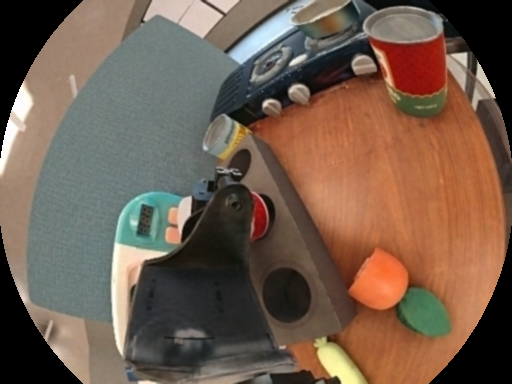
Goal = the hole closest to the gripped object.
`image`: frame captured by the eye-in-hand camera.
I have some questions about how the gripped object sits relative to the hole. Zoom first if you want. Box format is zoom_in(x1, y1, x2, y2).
zoom_in(200, 170, 300, 270)
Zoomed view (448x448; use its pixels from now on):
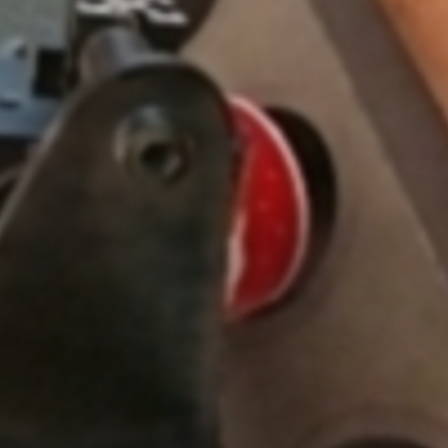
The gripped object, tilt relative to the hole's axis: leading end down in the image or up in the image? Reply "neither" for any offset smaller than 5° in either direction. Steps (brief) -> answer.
Leading end at (222, 202)
10 mm back along its center line: (187, 211)
If it were straight, that would be at (185, 193)
The difference has a component of 17.3 px down in the image
At about 5.17 px/mm, that's 17.3 / 5.17 = 3.3 mm
Its tail end leans asin(3.3 / 10) = 19° that way, so its leading end points up in the image
=> Up
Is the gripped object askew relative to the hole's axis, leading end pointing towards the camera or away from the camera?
Away
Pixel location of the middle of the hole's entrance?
(251, 212)
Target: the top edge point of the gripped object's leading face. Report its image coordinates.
(225, 94)
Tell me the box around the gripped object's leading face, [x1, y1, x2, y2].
[149, 93, 310, 308]
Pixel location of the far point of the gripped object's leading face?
(149, 188)
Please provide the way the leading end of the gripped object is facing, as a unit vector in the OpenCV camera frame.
[0.65, -0.07, 0.75]
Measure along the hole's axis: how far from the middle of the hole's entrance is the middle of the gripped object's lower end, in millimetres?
8.4 mm
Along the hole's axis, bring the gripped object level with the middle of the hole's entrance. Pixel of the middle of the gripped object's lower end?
(252, 210)
